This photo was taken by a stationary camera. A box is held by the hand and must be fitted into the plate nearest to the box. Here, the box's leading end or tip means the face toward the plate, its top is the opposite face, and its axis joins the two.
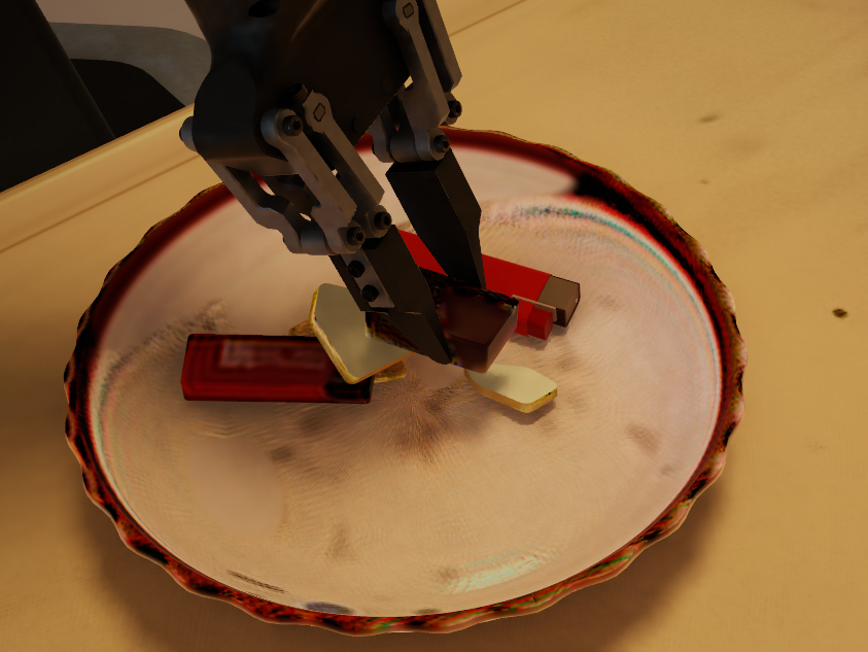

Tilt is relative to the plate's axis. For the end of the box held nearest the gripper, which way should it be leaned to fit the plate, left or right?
left

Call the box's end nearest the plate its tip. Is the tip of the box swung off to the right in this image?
No.

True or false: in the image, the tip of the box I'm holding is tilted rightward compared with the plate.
False

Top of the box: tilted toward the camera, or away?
Toward

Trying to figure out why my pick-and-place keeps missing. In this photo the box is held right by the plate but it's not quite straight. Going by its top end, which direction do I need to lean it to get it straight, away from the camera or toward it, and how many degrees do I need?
Away from the camera, 2°

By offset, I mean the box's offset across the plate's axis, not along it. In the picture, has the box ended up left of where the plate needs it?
No

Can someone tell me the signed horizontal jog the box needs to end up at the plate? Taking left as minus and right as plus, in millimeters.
-10.1 mm

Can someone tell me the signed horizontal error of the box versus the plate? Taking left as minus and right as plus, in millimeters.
+10.1 mm
